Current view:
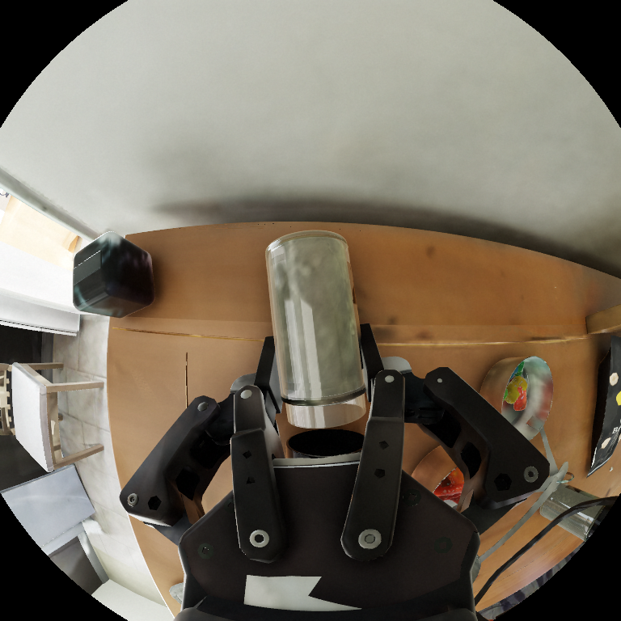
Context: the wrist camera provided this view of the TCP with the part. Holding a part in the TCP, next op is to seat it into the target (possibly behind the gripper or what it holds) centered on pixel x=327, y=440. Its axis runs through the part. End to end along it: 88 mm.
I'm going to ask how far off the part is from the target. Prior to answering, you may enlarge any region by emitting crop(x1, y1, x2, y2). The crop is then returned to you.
crop(130, 210, 450, 530)
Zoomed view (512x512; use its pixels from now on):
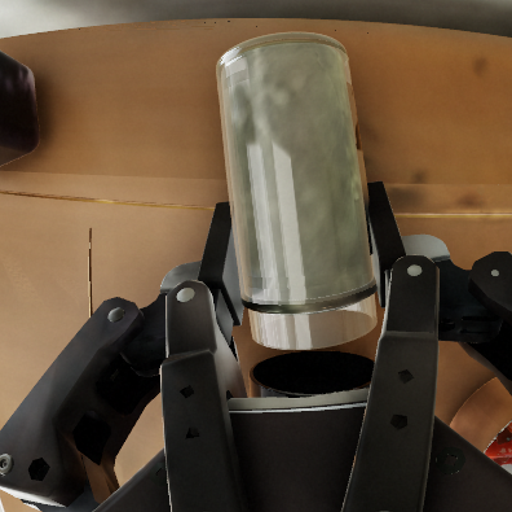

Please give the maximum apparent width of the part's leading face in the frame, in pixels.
125 px

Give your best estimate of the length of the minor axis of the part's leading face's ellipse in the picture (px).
38 px

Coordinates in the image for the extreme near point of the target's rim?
(316, 394)

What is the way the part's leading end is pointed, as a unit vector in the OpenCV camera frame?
[0.12, 0.99, -0.11]

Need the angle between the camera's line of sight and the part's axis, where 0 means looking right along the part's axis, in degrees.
72.1°

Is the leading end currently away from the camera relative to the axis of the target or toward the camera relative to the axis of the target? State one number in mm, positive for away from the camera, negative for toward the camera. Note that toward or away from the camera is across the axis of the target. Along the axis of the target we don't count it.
-3.9

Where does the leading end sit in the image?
(314, 327)

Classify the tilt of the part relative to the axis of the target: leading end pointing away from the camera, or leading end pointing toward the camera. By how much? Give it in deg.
away, 3.5°

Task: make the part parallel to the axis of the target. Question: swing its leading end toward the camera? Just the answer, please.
yes

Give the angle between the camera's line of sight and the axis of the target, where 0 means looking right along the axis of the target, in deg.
69.4°

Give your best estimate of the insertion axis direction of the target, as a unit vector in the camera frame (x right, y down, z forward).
[0.02, 0.99, -0.17]

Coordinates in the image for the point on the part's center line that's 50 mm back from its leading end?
(295, 171)

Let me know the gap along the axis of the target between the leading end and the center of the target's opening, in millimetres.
16.3 mm

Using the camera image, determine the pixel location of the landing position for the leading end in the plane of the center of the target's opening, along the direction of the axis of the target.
(315, 373)

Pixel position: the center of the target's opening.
(315, 369)
